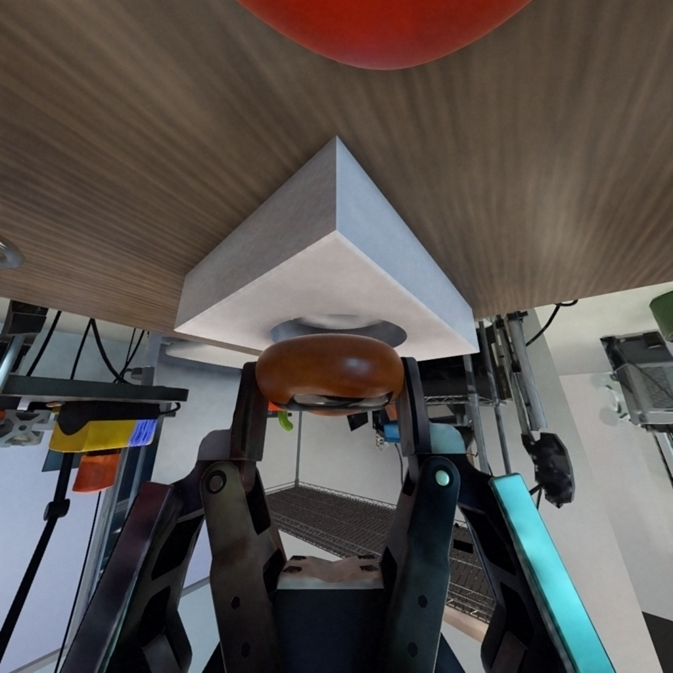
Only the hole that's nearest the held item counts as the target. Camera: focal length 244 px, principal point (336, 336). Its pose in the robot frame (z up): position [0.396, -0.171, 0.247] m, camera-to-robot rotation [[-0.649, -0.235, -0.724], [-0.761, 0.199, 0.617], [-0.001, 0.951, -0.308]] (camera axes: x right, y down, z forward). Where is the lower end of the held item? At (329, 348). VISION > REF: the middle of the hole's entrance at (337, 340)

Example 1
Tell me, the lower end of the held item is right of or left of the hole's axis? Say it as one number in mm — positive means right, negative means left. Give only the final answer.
-4
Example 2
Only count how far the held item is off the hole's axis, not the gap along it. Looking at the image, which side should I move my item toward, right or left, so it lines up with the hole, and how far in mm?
Right, 4 mm
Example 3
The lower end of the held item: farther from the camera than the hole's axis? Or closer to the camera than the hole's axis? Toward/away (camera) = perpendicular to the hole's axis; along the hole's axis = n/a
Closer
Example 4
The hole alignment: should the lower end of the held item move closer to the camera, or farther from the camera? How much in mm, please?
Farther, 6 mm
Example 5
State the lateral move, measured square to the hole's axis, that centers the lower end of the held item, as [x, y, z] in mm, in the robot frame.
[-6.8, 0.7, 0.0]
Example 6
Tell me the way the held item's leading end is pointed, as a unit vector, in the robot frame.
[0.04, 0.01, -1.00]
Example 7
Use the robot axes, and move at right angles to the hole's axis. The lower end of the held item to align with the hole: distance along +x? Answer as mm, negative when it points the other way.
-7
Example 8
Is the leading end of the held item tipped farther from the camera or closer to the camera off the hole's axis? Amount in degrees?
Closer, 1°
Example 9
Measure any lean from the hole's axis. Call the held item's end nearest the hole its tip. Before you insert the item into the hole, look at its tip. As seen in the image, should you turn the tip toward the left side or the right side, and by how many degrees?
The right side, 2 degrees
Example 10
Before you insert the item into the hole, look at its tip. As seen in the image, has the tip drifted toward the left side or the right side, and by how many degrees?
The left side, 2 degrees
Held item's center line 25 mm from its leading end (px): (330, 405)
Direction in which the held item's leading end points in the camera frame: [-0.03, -0.96, 0.29]
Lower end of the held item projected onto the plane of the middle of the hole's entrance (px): (329, 337)
